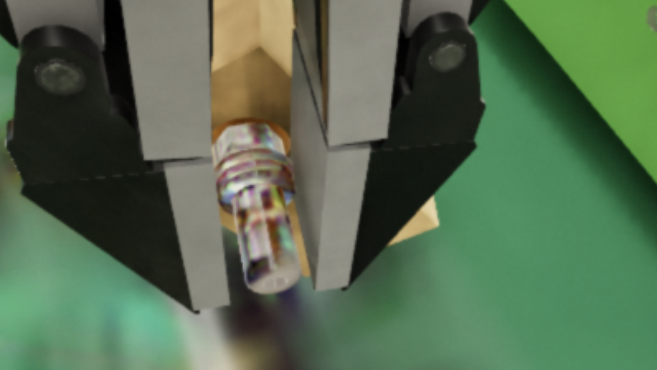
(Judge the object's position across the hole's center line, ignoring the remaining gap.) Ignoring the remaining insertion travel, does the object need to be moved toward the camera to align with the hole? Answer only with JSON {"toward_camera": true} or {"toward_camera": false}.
{"toward_camera": false}
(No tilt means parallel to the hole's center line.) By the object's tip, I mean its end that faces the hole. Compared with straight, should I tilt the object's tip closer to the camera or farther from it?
Farther from the camera.
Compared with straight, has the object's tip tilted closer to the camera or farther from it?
Closer to the camera.
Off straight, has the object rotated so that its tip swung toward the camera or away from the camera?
Toward the camera
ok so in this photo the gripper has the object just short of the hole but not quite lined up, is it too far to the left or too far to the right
too far to the left
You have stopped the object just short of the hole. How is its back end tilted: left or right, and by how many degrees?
Right, 9.0°
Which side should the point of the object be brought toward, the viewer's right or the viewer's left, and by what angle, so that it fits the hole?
The viewer's right, 9.0°
